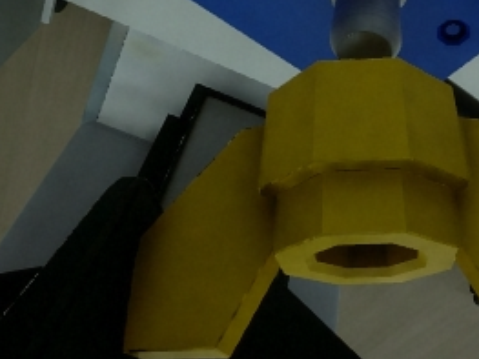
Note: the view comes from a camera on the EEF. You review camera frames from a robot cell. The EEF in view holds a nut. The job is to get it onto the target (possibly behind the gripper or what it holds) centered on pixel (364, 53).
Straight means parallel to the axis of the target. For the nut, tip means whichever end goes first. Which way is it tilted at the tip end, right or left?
left

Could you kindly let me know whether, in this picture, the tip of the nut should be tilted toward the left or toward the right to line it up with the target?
The tip should be tilted toward the right.

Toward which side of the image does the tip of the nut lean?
Left

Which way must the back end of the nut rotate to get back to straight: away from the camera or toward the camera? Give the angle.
Toward the camera, 14°

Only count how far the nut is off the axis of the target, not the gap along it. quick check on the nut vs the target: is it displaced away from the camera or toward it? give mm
away from the camera, 2.9 mm
